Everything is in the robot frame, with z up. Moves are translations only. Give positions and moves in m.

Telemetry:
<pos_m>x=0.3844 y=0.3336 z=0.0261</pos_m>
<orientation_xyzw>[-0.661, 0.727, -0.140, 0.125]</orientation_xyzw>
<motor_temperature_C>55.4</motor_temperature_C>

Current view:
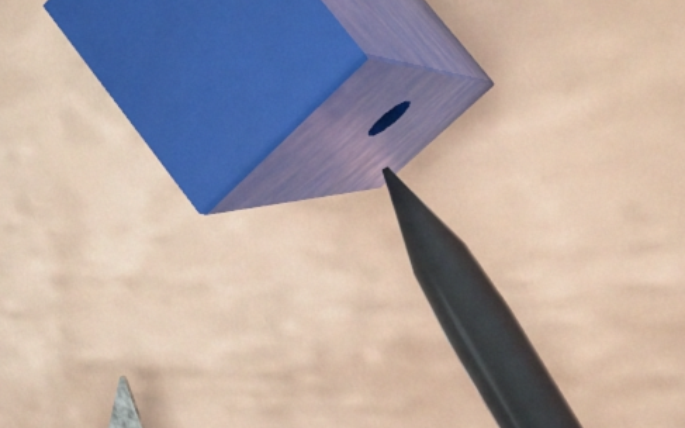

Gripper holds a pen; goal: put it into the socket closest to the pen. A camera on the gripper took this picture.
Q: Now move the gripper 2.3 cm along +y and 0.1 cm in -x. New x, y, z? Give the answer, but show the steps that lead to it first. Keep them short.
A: Now at x=0.3844 y=0.3336 z=0.0261
Move by x=-0.0010 y=0.0230 z=0.0000
x: 0.3844 - 0.0010 = 0.3834
y: 0.3336 + 0.0230 = 0.3566
z: 0.0261 + 0.0000 = 0.0261
Answer: x=0.3834 y=0.3566 z=0.0261
